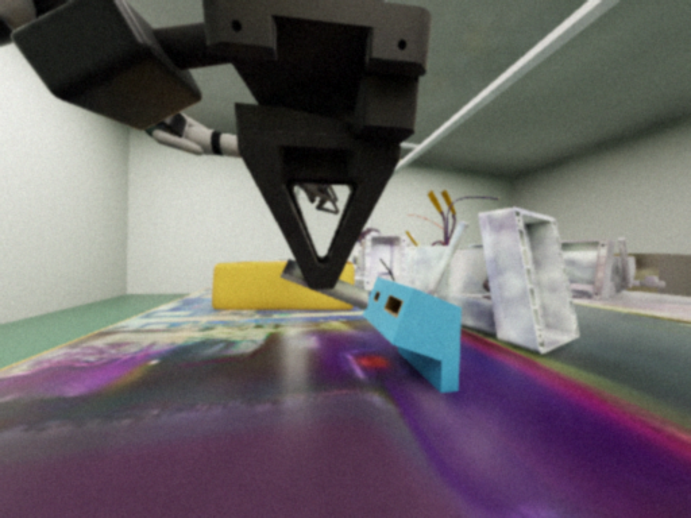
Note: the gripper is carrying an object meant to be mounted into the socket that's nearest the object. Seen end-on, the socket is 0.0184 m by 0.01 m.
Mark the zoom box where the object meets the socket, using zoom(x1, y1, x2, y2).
zoom(300, 250, 440, 390)
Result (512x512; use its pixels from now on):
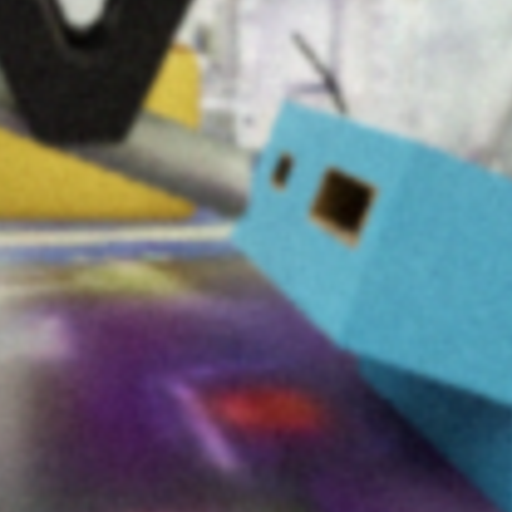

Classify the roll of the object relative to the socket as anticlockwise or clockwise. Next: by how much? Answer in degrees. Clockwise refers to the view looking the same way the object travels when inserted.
Unclear from this view: probably between 50 degrees clockwise and 19 degrees clockwise. A closer look or another angle would help.

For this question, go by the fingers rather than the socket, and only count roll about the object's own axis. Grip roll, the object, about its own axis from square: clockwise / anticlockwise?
Clockwise

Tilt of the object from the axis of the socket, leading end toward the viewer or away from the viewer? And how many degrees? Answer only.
Toward, 1 degree

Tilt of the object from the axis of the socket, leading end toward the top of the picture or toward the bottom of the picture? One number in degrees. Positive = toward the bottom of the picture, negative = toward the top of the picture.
1

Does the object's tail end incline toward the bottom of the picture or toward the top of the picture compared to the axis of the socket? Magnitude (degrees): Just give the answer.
Up, 1 degree
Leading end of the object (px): (243, 185)
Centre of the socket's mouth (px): (340, 204)
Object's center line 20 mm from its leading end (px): (140, 143)
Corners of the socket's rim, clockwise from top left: (328, 167), (374, 189), (353, 245), (309, 217)
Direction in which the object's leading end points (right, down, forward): [0.90, 0.39, 0.20]

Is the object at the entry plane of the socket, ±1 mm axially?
No
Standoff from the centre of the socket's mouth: 17.7 mm
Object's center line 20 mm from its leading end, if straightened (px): (140, 146)
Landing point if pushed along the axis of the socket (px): (330, 218)
